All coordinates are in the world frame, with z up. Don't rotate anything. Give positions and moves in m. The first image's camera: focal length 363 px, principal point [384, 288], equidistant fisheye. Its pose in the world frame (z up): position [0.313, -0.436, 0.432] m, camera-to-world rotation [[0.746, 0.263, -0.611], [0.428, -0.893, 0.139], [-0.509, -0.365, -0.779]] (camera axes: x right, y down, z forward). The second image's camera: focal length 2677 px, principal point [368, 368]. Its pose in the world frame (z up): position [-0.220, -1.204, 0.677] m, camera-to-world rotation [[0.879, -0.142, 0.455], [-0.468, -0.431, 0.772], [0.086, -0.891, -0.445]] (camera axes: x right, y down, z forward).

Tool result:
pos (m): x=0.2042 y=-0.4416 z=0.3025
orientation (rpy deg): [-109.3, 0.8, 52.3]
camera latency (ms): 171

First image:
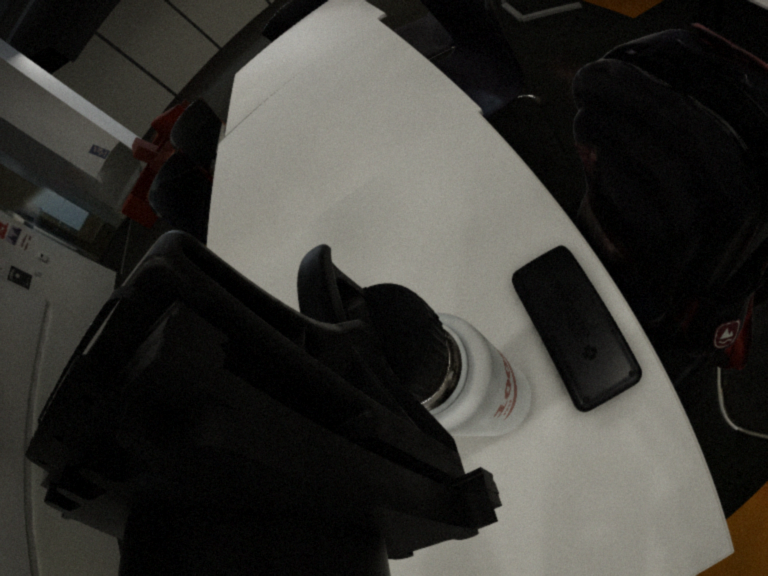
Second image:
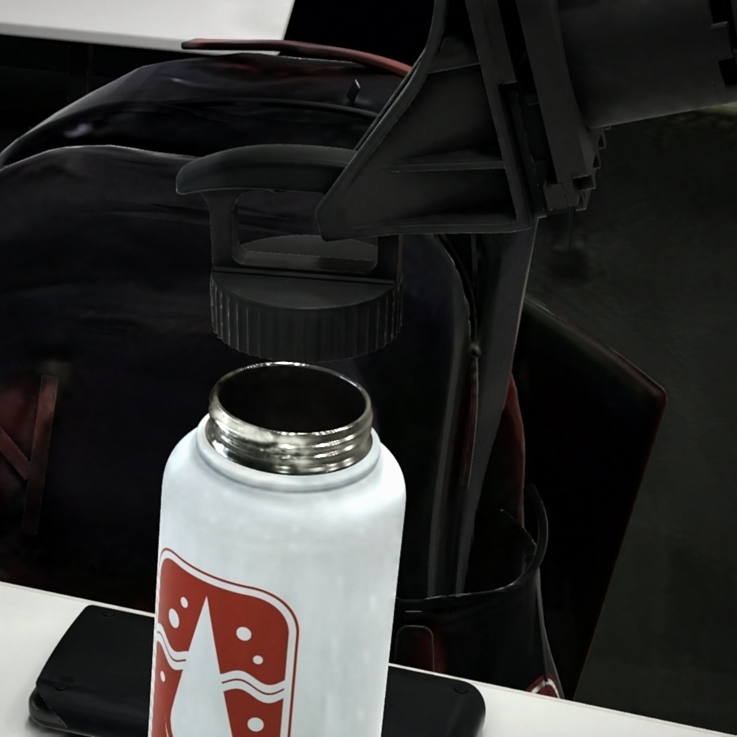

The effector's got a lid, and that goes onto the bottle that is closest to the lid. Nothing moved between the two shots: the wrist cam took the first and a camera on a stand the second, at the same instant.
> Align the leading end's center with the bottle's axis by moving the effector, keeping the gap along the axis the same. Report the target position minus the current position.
x=-0.0040 y=-0.0009 z=0.0000
